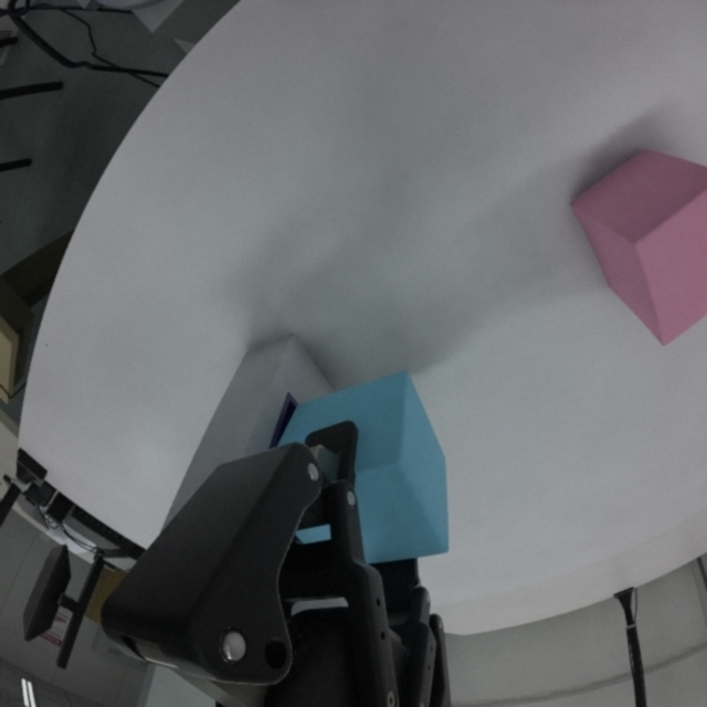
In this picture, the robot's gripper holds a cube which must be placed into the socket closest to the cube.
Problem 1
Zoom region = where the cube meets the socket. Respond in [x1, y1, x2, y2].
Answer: [180, 300, 520, 640]
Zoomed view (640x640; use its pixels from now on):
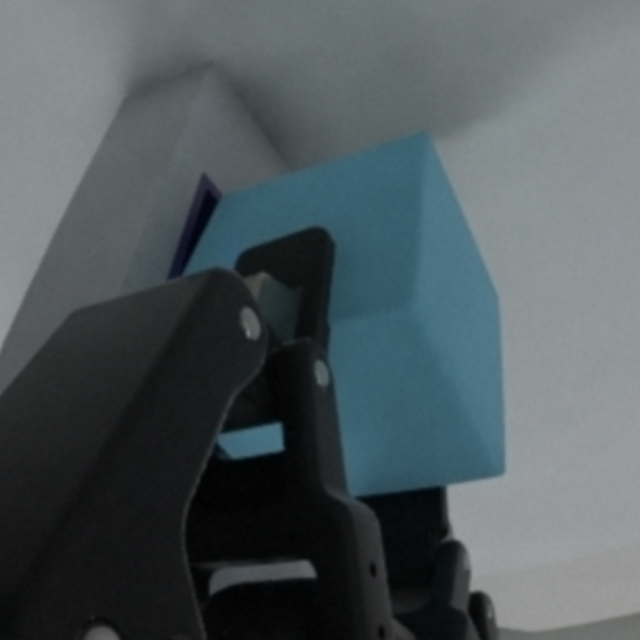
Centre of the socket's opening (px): (245, 338)
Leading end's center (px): (245, 348)
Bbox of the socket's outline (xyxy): [146, 186, 310, 483]
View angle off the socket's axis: 57°
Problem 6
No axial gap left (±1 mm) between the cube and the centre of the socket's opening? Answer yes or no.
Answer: No
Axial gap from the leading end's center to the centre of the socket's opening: 4.7 mm
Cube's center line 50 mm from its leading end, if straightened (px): (426, 311)
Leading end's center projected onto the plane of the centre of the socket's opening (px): (230, 350)
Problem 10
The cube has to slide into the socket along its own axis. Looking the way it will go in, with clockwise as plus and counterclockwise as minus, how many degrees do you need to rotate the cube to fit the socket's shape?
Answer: -11°
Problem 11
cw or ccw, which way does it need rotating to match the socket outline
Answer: ccw
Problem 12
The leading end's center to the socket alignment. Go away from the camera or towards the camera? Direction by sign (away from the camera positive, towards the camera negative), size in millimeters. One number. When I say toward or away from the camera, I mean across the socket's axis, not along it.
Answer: 8.0
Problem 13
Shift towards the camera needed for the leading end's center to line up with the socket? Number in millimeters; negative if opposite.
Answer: -8.0
